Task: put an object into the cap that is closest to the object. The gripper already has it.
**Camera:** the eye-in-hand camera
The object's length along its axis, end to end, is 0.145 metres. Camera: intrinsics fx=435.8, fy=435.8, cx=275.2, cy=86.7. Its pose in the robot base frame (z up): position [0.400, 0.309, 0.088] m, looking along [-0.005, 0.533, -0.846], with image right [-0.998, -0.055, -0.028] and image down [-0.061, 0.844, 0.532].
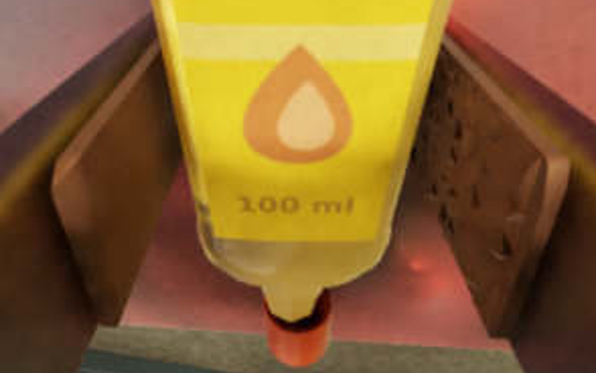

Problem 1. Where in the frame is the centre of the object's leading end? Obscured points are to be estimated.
[291, 293]
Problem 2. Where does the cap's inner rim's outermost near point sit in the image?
[297, 329]
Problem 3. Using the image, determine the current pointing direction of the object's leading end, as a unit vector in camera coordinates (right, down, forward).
[0.01, 0.77, 0.63]
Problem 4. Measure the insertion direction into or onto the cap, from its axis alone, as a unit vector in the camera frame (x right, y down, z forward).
[0.02, 0.85, 0.53]
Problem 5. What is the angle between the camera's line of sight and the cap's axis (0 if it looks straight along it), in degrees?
32 degrees
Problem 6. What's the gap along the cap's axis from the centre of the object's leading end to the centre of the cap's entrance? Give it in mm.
2.7 mm
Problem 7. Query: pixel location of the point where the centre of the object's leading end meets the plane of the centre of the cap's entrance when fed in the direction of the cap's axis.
[291, 299]
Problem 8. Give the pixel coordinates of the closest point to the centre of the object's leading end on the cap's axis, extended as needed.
[297, 294]
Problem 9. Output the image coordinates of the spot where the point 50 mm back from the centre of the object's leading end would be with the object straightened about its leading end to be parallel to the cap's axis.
[290, 166]
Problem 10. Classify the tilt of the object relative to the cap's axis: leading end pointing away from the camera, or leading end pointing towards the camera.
Away
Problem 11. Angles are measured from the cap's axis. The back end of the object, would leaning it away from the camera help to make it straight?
Yes
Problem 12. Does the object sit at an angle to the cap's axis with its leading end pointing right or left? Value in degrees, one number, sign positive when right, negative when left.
-1
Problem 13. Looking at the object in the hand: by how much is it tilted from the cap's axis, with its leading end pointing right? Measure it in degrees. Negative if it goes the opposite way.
-1
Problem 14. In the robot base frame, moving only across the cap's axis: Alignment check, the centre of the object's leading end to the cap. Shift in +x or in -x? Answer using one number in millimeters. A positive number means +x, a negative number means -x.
-2.0
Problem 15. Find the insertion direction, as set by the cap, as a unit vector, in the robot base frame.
[-0.07, 1.00, 0.00]
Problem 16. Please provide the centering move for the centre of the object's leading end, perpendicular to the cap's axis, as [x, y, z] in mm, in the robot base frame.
[-2.0, -0.1, 0.1]
